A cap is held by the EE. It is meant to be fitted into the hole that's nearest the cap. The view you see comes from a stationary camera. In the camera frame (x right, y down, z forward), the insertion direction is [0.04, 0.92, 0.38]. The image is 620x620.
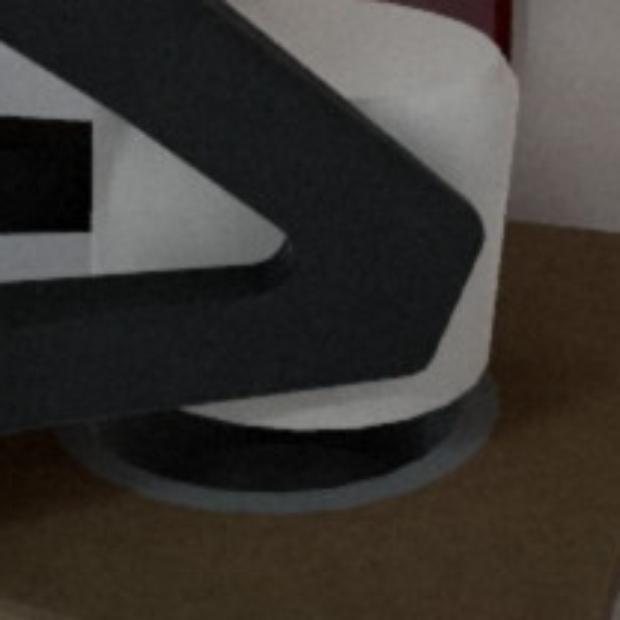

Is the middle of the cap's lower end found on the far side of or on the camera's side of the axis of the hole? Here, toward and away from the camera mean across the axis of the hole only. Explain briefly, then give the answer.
Bottom at [288, 332], hole at [271, 391]
Gap along the axis ≈ 9.6 mm
Pushed straight in, it lands at [291, 419]
Its miss has a component of 28.4 px towards the camera
Scale that way ≈ 5.12 px/mm
Offset = 28.4 / 5.12 = 5.5 mm
Final answer: Camera's side
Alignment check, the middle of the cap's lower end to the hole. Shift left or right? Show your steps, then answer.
Bottom at [288, 332], hole at [271, 391]
Gap along the axis ≈ 9.6 mm
Pushed straight in, it lands at [291, 419]
Its miss has a component of 19.0 px right
Scale that way ≈ 10.05 px/mm
Offset = 19.0 / 10.05 = 1.9 mm
Final answer: Left
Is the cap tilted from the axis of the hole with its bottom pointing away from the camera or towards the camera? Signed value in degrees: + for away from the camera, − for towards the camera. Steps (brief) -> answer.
If it were straight, the cap would be seen about 62° from end-on
It's seen about 63° from end-on
Its rear end leans 63 - 62 = 1° away from the camera, so its bottom points towards the camera
Final answer: -1
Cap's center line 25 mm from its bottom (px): [299, 82]
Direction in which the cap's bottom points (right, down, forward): [-0.03, 0.93, 0.37]
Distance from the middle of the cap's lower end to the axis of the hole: 5.9 mm
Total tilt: 4 deg
